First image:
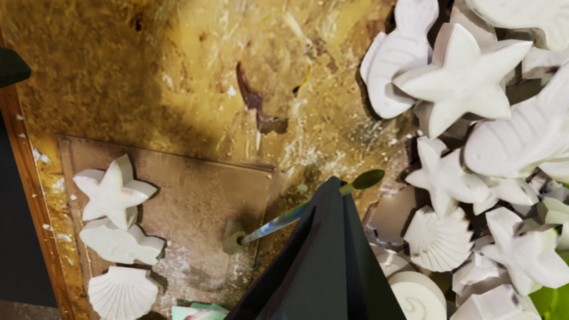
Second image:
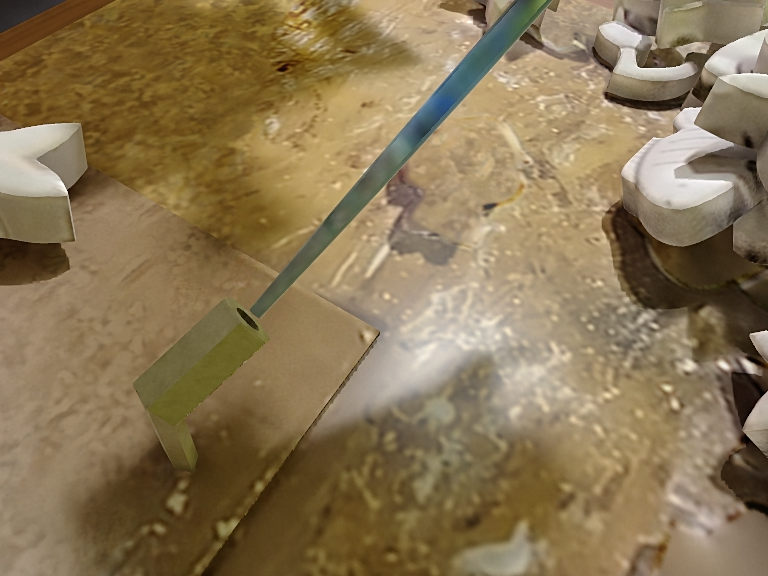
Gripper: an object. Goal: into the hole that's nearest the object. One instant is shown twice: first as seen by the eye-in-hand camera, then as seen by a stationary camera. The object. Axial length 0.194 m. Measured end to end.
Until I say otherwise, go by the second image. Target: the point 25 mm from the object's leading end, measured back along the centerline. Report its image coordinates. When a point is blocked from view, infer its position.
[320, 239]

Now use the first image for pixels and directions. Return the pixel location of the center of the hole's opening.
[241, 240]

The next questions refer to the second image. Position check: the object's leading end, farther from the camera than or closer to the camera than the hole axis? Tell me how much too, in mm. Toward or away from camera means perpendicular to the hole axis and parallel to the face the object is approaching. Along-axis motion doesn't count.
1.6 mm closer

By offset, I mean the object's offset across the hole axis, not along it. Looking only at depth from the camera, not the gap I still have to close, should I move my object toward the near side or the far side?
Toward the far side.

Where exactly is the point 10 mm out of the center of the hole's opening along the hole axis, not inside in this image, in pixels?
[276, 292]

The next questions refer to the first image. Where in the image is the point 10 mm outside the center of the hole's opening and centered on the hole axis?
[245, 238]

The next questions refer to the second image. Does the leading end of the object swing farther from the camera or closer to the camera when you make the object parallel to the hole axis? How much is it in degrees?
1.5° closer

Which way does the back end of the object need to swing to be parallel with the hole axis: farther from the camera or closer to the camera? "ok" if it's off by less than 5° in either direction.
ok

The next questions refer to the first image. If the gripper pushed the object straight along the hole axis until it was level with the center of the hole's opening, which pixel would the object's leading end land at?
[241, 242]

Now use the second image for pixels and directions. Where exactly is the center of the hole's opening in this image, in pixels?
[247, 319]

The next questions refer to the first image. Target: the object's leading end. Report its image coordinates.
[242, 241]

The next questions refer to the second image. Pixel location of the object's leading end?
[254, 313]

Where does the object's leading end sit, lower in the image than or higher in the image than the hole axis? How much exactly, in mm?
0.2 mm lower

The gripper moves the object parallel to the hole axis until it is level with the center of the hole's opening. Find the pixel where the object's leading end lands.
[247, 320]

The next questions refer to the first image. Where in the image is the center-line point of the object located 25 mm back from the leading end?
[250, 237]

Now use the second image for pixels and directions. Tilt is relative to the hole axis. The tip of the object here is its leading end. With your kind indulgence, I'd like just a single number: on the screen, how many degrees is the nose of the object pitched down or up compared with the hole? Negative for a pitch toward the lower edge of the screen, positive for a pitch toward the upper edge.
-5.8°

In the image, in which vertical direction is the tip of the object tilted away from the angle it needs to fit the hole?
Down
